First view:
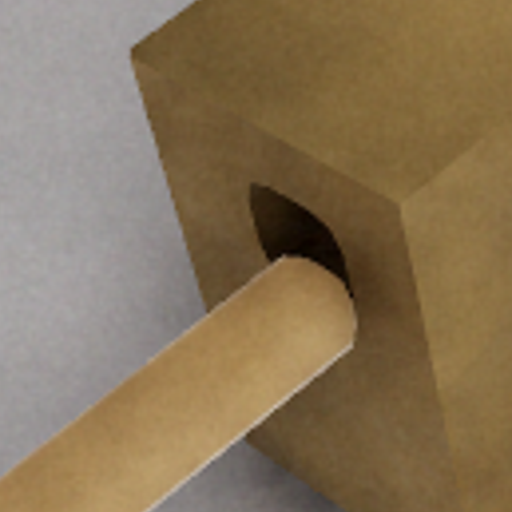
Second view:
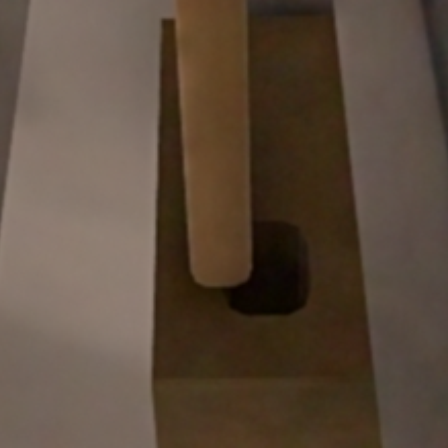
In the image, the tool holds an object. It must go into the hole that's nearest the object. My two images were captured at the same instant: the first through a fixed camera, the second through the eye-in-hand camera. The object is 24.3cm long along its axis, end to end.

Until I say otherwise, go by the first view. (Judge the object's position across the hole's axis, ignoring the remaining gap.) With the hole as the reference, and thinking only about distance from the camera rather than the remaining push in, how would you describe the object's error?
Closer to the camera than the target

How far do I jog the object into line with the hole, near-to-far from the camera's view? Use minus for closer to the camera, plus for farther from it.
+3.5 mm

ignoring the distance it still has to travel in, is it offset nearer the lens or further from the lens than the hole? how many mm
nearer the lens, 3.5 mm

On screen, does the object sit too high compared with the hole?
No
